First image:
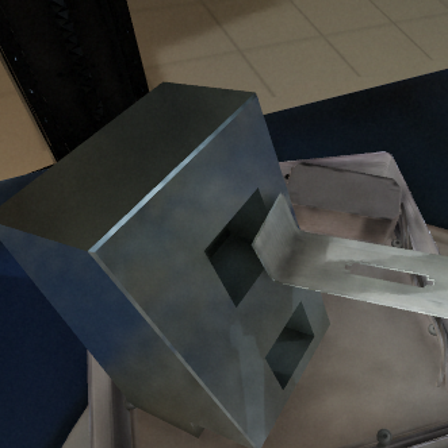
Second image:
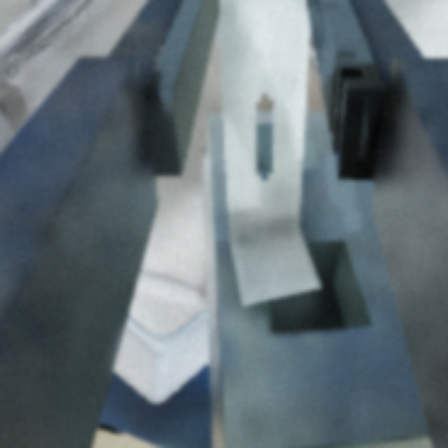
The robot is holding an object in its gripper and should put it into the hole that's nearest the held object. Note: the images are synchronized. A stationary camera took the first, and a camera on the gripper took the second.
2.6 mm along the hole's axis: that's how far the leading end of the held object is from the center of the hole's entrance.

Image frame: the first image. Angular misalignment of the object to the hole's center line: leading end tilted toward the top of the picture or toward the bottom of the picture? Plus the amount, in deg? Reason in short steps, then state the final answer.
Leading end at [276, 237]
30 mm back along its center line: [375, 255]
If it were straight, that would be at [371, 261]
The difference has a component of 6.7 px toward the top of the picture
At about 3.76 px/mm, that's 6.7 / 3.76 = 1.8 mm
Its back end leans asin(1.8 / 30) = 3° that way, so its leading end points toward the bottom of the picture
Answer: Down, 3°
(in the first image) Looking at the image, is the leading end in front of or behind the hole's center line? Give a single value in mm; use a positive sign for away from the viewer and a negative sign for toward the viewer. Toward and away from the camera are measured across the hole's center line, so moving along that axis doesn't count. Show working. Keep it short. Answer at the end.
The first image: leading end at [276, 237], hole at [247, 248]
The second image: leading end at [272, 263], hole at [310, 282]
Let g be the gap along the axis, d the offset away from the first image's camera, and s the offset downward in the first image
s ≈ -4.9 mm
In the first image it looks 7.0 mm out along the axis: 0.82 g + 0.57 d + 0.01 s = 7.0
In the second image it looks -10.0 mm across the axis (right is positive): -0.87 d + 0.49 s = -10.0
Solving: g = 2.5 mm, d = 8.7 mm
Answer: 8.7
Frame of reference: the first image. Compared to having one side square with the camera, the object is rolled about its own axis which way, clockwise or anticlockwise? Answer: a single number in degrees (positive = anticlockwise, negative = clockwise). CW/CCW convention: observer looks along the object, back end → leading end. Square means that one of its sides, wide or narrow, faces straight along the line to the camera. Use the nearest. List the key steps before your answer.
Across its leading end, its midline runs from [262, 264] to [289, 213]
Square to the camera, that would run from [270, 270] to [281, 205]
So it's rolled about 34° clockwise
Answer: -34
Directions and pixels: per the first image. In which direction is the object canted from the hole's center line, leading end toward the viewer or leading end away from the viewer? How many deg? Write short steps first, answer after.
If it were straight, the object would be seen about 58° from end-on
It's seen about 62° from end-on
Its back end leans 62 - 58 = 4° away from the viewer, so its leading end points toward the viewer
Answer: Toward, 4°
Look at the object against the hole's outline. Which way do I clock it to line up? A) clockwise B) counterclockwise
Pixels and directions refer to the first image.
A
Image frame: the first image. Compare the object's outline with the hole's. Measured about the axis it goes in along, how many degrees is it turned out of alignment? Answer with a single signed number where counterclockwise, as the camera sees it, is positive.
+6 degrees
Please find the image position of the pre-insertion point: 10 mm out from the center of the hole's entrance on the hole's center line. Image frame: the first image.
[278, 256]
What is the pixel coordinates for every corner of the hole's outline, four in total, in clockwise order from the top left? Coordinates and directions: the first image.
[258, 187], [280, 246], [236, 307], [203, 251]
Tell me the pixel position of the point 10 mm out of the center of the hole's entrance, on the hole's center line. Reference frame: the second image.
[316, 255]
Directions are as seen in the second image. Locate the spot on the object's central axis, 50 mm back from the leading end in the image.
[275, 98]
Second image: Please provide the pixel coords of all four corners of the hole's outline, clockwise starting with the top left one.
[256, 244], [344, 240], [373, 326], [269, 334]
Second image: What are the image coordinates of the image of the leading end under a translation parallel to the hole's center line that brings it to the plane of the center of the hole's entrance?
[271, 269]
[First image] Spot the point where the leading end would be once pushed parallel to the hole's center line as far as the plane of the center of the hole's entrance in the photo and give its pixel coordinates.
[268, 236]
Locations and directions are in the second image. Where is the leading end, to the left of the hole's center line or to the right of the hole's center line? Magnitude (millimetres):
Left, 10.0 mm
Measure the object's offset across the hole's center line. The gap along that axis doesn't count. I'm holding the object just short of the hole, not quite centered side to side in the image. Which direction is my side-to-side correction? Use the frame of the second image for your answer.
Rightward.
